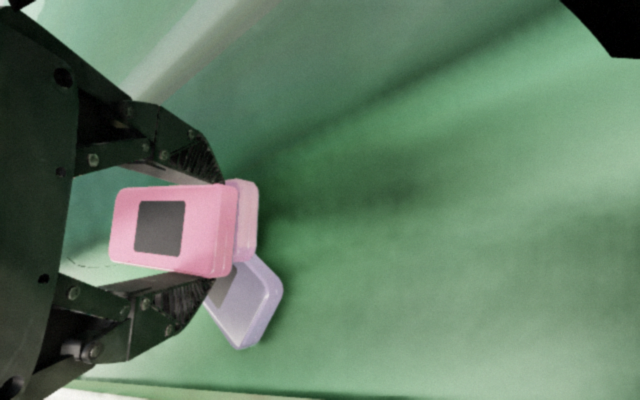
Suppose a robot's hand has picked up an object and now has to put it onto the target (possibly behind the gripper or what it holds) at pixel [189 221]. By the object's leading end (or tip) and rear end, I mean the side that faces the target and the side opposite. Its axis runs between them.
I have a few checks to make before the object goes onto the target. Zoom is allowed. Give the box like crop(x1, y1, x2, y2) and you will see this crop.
crop(90, 170, 270, 350)
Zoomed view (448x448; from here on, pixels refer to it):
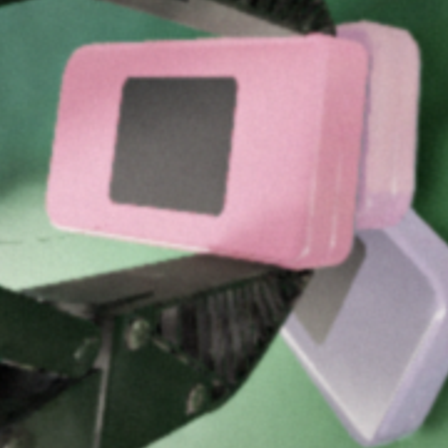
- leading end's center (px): [222, 145]
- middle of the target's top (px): [248, 127]
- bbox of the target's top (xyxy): [146, 16, 379, 232]
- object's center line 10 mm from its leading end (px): [189, 143]
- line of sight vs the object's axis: 54°
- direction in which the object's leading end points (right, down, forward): [0.47, 0.13, 0.87]
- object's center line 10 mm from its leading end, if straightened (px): [186, 143]
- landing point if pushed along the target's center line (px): [251, 147]

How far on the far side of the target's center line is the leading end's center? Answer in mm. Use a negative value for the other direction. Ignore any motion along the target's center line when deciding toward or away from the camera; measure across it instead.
-2.8

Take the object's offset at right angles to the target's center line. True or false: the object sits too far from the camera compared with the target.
False

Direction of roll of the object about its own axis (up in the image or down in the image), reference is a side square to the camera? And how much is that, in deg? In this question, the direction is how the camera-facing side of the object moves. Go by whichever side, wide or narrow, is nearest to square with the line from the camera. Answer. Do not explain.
0°

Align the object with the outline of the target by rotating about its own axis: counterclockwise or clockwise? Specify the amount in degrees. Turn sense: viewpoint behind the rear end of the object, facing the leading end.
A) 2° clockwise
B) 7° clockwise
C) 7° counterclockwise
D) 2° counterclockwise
D

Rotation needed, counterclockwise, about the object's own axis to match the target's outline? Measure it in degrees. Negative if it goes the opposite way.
+2

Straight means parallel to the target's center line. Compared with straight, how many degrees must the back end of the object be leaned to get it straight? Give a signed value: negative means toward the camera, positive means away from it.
+7°
